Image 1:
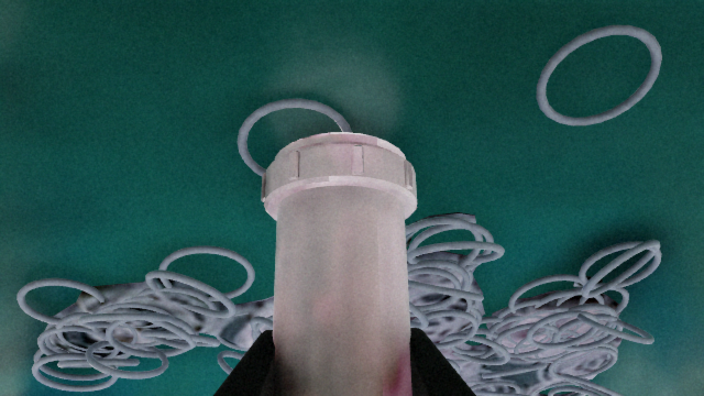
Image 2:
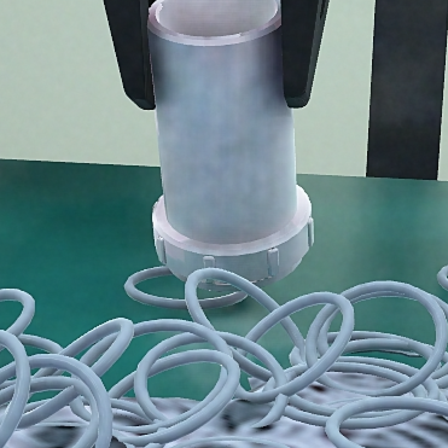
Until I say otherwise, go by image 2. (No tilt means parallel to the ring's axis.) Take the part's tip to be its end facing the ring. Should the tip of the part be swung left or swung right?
It should be swung left.
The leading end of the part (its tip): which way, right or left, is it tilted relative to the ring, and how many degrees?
Right, 5°
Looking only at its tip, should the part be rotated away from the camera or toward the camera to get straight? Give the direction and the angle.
Toward the camera, 18°
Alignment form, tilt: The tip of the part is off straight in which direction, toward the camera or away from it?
The tip is off straight by 18° away from the camera.
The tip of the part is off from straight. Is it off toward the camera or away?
away
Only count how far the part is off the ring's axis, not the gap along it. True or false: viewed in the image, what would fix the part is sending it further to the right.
False
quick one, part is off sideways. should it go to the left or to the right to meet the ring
to the left
